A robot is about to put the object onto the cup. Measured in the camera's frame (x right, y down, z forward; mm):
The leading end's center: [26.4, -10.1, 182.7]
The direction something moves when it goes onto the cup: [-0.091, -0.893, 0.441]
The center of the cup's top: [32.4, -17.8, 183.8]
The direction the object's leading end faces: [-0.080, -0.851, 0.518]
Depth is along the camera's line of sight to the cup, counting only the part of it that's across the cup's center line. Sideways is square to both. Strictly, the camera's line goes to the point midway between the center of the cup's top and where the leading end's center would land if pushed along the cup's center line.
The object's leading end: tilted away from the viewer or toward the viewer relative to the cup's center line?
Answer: Away
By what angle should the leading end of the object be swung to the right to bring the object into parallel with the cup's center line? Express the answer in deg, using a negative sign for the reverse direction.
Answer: 1
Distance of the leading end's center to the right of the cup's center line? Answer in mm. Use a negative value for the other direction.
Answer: -7
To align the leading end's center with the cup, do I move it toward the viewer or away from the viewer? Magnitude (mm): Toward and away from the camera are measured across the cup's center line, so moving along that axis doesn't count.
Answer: Toward, 1 mm
